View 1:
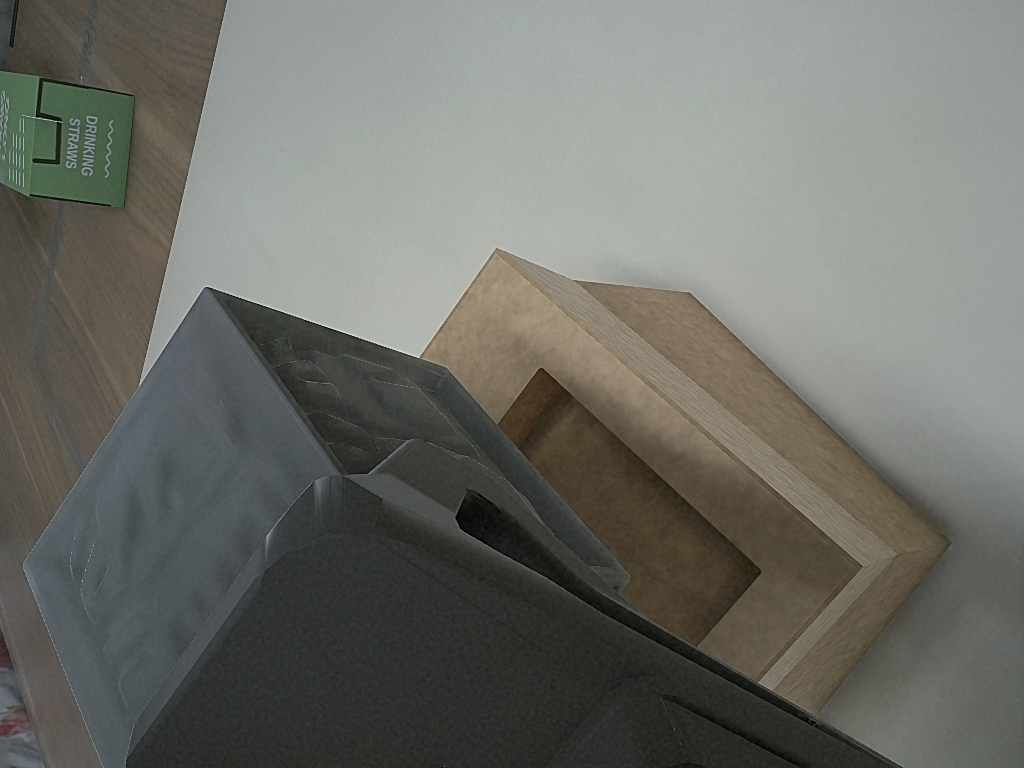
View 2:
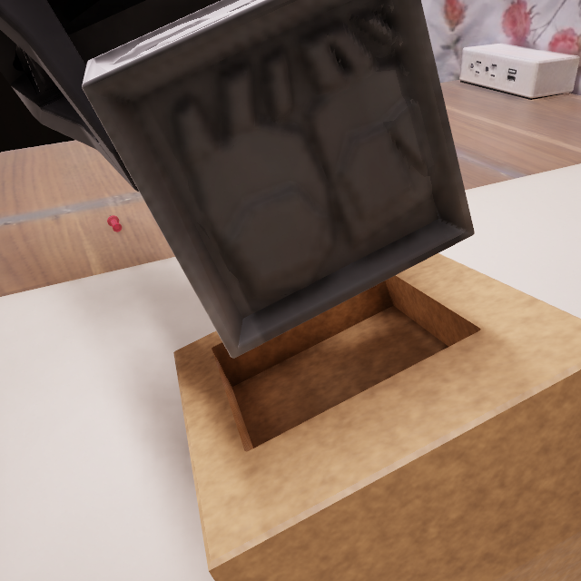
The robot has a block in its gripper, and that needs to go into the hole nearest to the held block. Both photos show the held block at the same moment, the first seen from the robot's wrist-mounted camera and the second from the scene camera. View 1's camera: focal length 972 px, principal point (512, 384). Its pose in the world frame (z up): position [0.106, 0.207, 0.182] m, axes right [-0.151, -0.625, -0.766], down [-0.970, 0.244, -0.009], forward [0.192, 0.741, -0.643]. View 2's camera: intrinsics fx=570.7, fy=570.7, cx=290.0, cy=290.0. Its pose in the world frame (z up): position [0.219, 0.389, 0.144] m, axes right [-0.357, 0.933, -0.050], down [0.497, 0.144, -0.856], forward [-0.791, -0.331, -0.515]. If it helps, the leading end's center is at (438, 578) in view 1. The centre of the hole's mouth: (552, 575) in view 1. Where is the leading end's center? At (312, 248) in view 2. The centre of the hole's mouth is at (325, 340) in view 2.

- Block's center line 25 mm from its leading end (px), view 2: (272, 150)
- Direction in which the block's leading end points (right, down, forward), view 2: [0.35, 0.79, 0.50]
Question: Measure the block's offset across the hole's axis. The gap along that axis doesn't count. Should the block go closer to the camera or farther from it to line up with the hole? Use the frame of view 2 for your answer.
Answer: Farther
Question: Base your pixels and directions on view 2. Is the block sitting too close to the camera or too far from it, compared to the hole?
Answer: Too close
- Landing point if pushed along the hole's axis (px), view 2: (350, 341)
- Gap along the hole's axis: 26.6 mm
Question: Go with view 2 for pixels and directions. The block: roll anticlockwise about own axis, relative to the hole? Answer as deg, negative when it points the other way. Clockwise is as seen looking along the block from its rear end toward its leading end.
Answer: -1
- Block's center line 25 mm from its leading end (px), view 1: (335, 572)
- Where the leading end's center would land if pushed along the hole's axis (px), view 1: (514, 567)
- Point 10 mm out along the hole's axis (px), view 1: (527, 579)
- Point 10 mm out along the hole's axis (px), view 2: (311, 307)
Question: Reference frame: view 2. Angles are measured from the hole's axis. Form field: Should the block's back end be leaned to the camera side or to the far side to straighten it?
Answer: The back end should be leaned 8° to the far side.
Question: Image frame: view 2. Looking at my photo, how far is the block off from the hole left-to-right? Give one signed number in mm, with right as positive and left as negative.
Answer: +5.7 mm
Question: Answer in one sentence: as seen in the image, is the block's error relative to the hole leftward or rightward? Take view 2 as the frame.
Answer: Its error is rightward.
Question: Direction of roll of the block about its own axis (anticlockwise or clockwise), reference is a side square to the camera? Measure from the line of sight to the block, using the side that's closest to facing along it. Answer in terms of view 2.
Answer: Anticlockwise
